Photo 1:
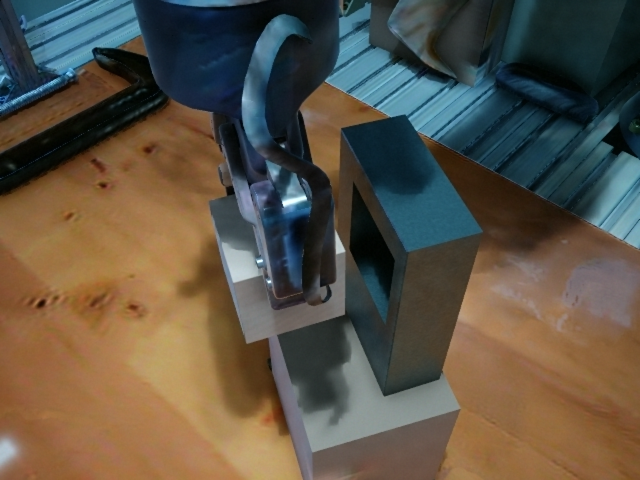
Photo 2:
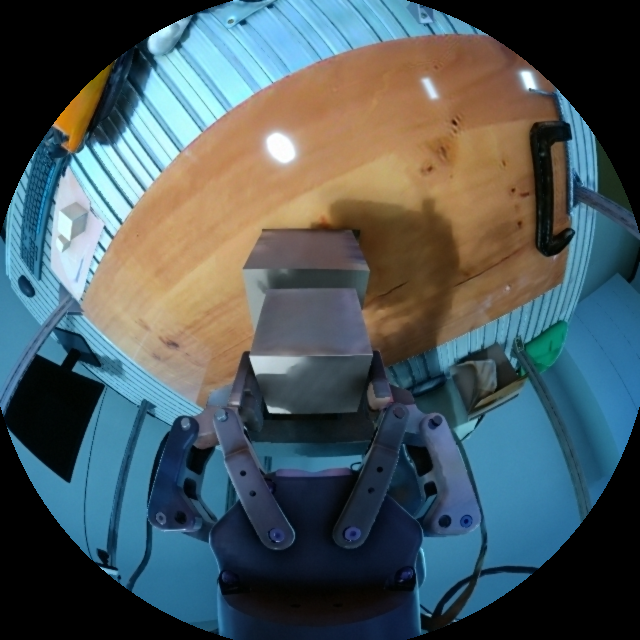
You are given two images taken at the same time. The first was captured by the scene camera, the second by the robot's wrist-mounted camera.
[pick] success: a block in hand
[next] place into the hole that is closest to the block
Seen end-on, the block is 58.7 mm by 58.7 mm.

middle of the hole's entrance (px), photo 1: [369, 254]
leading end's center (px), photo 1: [327, 245]
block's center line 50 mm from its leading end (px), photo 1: [242, 269]
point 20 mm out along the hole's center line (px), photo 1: [336, 262]
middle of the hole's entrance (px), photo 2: [302, 387]
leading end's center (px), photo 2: [312, 378]
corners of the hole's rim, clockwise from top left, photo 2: [270, 358], [336, 358], [342, 419], [262, 419]
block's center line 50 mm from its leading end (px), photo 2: [311, 327]
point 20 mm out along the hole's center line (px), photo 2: [301, 373]
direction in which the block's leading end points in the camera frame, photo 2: [-0.01, 0.77, 0.64]
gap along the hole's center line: 22.5 mm
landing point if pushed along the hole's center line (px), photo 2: [313, 393]
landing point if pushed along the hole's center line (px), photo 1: [364, 236]
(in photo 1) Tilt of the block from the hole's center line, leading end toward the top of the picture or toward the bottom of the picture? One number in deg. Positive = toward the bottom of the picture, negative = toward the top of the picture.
-1
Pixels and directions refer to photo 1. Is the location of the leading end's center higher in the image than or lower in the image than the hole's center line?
higher
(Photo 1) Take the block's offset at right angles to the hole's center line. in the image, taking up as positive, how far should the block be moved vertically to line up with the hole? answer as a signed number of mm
-10.7 mm
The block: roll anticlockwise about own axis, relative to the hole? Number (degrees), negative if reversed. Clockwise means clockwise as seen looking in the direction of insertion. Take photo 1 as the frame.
0
